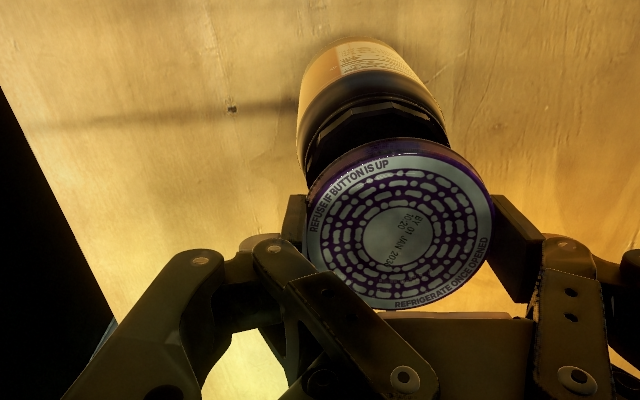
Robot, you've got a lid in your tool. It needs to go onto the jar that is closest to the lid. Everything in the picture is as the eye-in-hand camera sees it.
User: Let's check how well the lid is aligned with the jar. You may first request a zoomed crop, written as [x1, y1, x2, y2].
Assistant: [240, 40, 570, 370]
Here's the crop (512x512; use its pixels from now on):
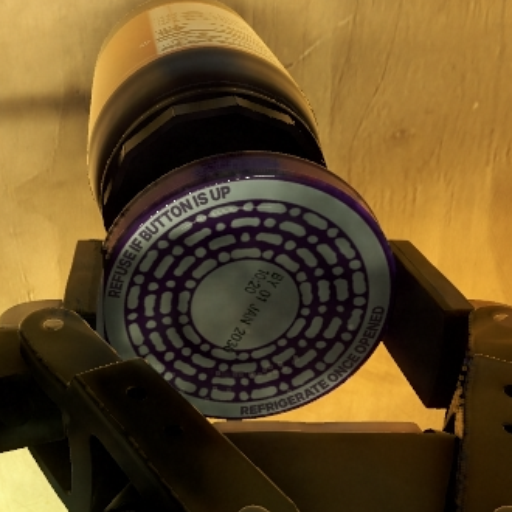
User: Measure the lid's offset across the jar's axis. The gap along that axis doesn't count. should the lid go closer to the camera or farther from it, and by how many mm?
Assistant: closer to the camera, 4.9 mm
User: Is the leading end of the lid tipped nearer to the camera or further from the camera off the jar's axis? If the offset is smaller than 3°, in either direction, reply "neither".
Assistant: neither
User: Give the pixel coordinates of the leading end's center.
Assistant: (239,286)
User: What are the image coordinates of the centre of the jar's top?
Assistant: (218,215)
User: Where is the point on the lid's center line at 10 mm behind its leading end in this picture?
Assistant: (246,311)
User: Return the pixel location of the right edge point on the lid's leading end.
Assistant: (385,246)
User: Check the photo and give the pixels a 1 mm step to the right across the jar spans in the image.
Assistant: 3.8
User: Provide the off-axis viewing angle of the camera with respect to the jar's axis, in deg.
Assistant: 29
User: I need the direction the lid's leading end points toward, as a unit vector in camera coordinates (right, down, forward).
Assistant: [0.00, -0.49, 0.87]
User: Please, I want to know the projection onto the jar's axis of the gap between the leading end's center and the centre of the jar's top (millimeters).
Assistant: 27.1
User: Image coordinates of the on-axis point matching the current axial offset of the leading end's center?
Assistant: (234,269)
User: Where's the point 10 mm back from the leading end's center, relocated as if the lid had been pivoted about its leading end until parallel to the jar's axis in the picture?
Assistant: (246,311)
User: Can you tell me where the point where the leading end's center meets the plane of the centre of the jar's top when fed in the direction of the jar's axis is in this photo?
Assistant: (222,230)
